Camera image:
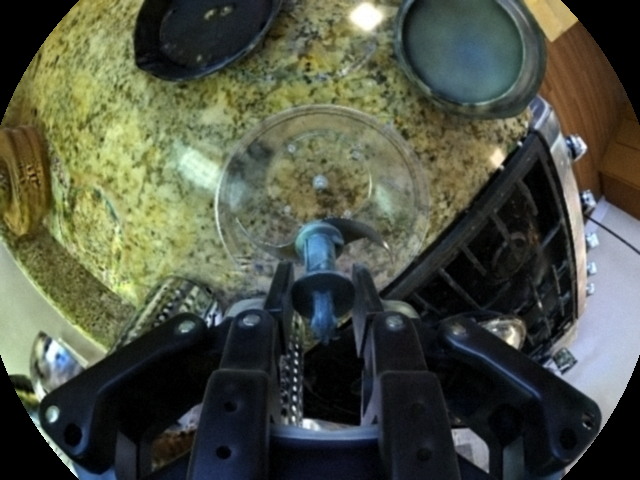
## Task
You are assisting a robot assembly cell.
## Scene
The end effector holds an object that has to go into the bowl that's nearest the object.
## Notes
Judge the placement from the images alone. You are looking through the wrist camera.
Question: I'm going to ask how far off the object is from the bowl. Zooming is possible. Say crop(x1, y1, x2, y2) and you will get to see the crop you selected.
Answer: crop(160, 30, 510, 380)
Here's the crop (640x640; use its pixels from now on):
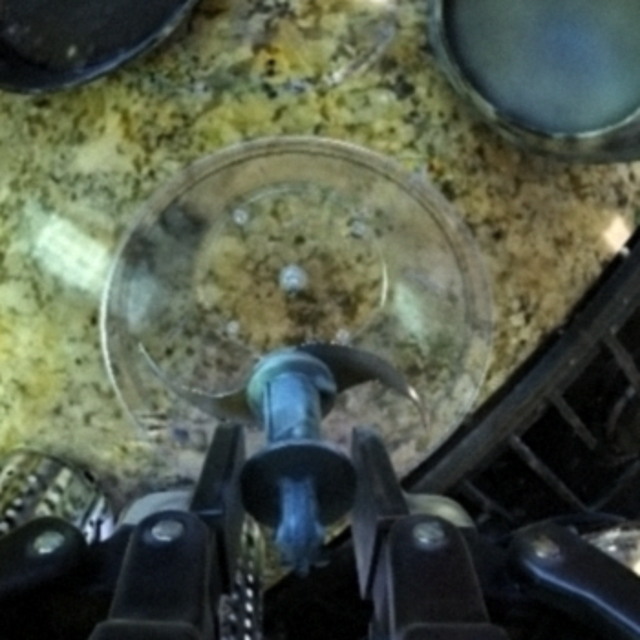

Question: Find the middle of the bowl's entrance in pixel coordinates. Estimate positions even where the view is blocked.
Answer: (299, 350)

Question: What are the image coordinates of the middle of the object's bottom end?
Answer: (291, 380)

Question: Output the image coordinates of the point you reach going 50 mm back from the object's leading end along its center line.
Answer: (291, 478)

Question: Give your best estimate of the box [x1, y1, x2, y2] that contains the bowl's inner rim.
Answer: [107, 144, 484, 498]

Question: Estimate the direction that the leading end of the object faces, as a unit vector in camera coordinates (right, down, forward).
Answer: [0.00, -0.47, 0.88]

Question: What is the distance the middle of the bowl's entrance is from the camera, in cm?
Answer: 14.1 cm

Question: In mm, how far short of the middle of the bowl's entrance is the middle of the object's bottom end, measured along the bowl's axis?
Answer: 0.7 mm

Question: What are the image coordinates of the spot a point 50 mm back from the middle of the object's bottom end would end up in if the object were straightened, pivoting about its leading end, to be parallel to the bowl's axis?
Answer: (296, 476)

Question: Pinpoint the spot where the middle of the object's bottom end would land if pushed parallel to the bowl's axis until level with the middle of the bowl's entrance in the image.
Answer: (291, 379)

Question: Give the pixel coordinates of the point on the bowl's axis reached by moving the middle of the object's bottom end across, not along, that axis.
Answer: (299, 351)

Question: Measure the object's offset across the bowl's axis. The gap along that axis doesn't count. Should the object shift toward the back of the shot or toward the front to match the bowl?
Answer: Toward the front

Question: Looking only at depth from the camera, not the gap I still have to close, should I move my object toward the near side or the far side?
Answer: Toward the near side.

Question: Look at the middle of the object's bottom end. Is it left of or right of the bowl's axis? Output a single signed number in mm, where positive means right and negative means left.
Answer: -3.3

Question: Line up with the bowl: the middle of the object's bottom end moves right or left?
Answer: Right

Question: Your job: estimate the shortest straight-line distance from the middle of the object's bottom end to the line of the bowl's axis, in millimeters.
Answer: 11.1 mm
